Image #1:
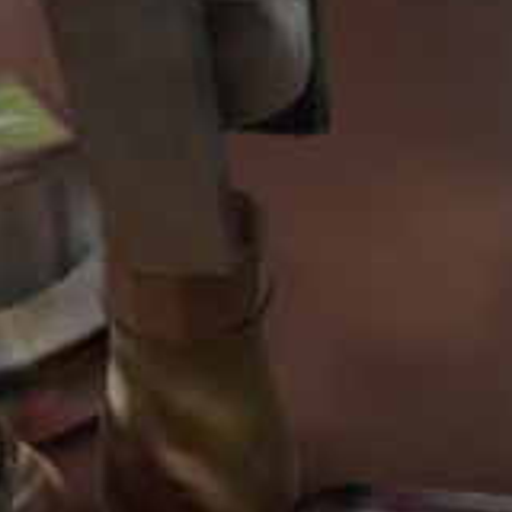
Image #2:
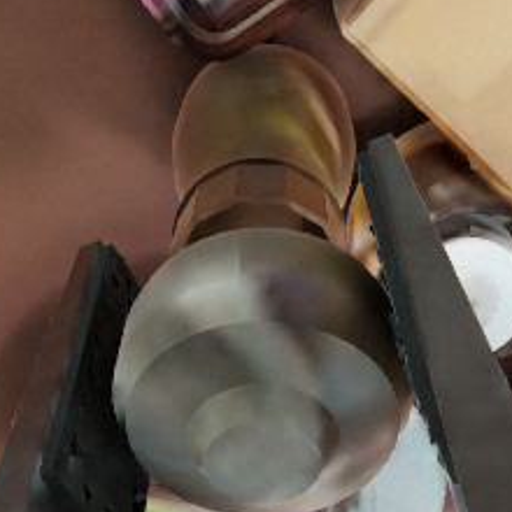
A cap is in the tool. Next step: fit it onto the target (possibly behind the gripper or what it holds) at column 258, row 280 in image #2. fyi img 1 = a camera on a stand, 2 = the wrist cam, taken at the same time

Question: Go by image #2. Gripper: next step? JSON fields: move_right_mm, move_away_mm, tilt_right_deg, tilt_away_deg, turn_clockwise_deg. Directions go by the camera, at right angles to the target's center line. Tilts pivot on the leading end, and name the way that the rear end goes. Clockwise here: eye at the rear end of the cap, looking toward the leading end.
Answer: {"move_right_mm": -1.3, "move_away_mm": 8.3, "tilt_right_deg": -1, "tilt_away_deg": -6, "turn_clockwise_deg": 0}
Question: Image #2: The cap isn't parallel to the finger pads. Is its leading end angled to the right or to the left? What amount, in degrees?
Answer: 0.4° right
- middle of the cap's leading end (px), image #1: (196, 86)
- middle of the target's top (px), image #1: (181, 221)
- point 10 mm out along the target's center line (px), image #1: (179, 181)
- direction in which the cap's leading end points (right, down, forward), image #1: [0.13, 0.81, 0.57]
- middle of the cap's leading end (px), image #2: (263, 339)
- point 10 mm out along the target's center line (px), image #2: (257, 305)
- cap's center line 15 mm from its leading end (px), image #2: (263, 405)
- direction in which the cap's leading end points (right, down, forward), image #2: [0.00, -0.62, 0.79]
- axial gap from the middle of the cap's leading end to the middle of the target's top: 34.8 mm
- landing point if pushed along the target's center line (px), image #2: (266, 243)
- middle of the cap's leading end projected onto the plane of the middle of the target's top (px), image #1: (204, 240)
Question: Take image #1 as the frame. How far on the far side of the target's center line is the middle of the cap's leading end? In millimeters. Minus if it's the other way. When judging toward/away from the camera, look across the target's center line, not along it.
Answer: -7.1
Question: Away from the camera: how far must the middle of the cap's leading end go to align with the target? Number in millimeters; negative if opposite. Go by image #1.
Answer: 7.1
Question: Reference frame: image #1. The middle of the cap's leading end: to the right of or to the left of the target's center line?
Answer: right
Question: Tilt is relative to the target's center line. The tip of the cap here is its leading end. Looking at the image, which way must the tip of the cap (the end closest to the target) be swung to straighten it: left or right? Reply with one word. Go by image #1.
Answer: left
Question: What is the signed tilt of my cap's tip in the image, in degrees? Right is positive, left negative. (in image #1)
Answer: 4.5°
